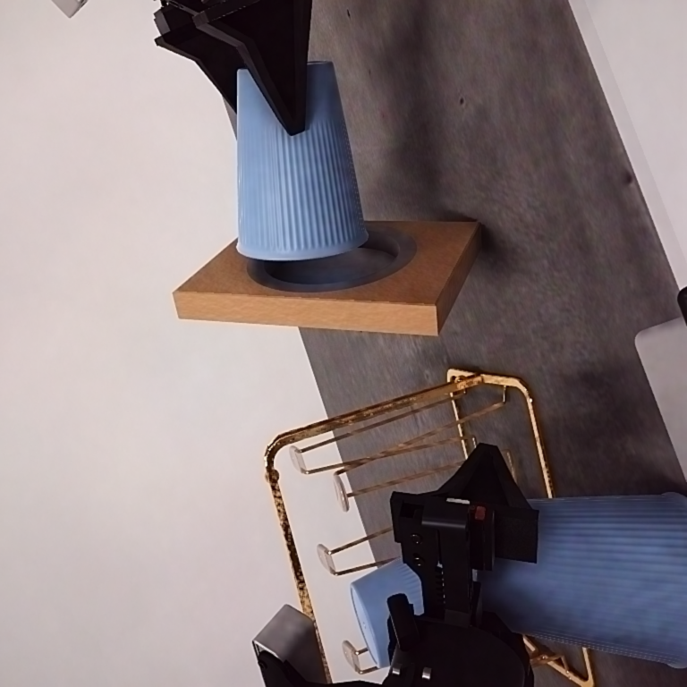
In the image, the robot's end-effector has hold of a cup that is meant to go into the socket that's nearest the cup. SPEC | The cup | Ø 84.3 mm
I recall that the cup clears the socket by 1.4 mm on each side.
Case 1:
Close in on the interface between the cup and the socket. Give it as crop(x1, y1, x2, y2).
crop(170, 60, 500, 390)
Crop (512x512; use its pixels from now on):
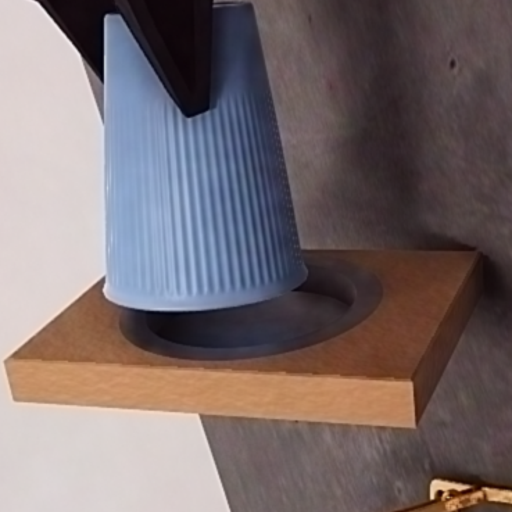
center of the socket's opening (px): (250, 302)
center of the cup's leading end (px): (206, 282)
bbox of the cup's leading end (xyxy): [104, 257, 308, 312]
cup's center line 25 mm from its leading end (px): (200, 222)
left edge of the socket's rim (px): (145, 317)
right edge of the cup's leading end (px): (307, 273)
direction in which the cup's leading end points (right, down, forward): [0.07, 0.92, 0.38]
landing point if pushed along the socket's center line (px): (208, 300)
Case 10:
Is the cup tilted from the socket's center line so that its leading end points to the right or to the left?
left
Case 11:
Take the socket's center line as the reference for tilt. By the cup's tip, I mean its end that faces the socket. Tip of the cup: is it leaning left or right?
Left.
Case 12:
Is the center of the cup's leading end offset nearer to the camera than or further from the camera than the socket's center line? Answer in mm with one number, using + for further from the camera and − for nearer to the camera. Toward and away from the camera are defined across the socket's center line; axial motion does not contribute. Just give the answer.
8.0
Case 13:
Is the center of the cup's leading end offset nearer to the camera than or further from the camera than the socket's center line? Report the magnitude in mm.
further, 8.0 mm
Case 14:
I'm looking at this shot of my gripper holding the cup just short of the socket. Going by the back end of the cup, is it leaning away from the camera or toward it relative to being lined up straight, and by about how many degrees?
Away from the camera, 6.3°
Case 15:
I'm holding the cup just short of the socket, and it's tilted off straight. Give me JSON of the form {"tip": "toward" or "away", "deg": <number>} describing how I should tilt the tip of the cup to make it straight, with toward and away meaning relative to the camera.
{"tip": "away", "deg": 6.3}
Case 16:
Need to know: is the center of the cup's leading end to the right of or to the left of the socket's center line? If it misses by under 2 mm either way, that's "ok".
left
